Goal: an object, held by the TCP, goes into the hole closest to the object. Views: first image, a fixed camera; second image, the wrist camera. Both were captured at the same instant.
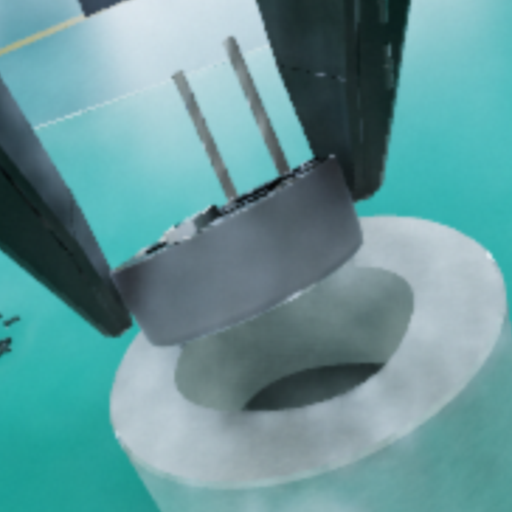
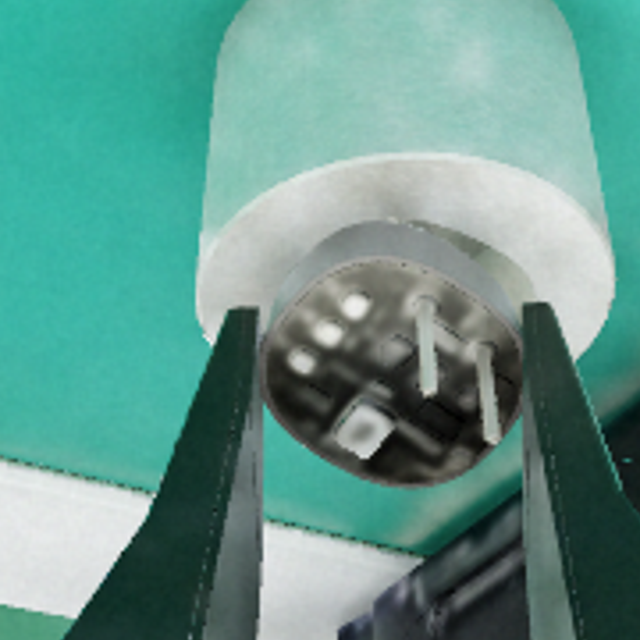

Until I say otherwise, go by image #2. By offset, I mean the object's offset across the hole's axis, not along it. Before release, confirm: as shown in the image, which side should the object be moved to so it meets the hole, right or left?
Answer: Right

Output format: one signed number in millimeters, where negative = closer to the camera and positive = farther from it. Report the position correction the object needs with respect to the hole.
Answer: 2.6

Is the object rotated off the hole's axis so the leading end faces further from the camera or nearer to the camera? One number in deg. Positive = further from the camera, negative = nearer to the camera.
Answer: 23

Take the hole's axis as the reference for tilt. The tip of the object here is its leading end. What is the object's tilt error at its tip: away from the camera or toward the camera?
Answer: The tip is off by 23° away from the camera.
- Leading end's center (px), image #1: (255, 297)
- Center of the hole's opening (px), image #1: (288, 335)
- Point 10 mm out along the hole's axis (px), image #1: (261, 265)
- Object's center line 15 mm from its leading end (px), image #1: (199, 175)
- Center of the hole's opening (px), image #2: (408, 302)
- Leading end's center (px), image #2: (394, 325)
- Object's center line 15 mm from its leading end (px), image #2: (396, 400)
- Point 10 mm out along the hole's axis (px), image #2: (411, 376)
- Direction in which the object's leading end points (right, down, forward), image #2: [-0.09, -0.30, 0.95]
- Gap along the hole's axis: 5.1 mm
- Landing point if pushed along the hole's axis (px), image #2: (393, 289)
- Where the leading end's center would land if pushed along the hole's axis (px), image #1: (269, 331)

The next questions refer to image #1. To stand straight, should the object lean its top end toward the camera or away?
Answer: toward

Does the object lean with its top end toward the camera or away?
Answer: away

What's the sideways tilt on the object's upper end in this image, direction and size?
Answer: Left, 3°

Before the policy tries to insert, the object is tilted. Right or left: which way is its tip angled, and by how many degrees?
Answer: Right, 3 degrees
